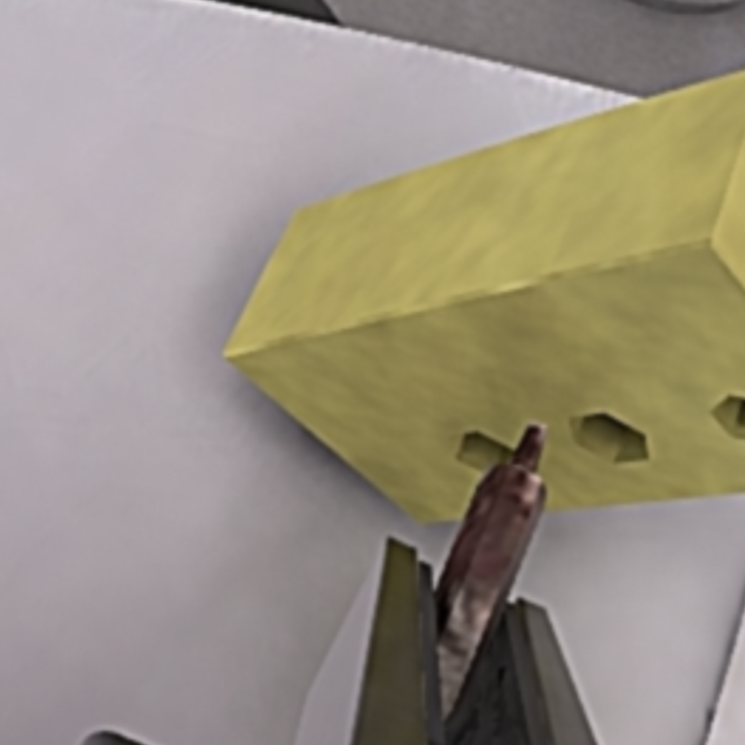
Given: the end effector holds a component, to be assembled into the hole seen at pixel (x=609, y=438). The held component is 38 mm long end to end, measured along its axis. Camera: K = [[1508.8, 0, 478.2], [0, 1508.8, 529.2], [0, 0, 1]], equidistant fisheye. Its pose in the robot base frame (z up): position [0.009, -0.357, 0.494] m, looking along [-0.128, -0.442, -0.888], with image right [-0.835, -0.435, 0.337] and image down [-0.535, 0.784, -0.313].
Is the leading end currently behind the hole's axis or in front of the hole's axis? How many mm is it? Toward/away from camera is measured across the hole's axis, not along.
4.6 mm in front
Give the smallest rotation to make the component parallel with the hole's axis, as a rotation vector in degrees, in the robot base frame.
[9, 1, -1]
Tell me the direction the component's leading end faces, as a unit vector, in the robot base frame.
[0.14, -0.98, 0.16]
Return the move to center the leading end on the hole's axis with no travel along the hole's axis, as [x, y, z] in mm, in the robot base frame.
[-9.3, -1.2, -2.4]
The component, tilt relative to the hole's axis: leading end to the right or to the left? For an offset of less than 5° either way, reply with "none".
none
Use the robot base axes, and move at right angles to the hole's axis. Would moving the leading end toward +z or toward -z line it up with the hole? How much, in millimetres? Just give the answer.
2.4 mm -z
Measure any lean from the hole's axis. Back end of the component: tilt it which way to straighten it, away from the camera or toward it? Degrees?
Toward the camera, 9°
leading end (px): [538, 426]
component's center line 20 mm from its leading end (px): [478, 577]
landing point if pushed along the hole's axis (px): [549, 397]
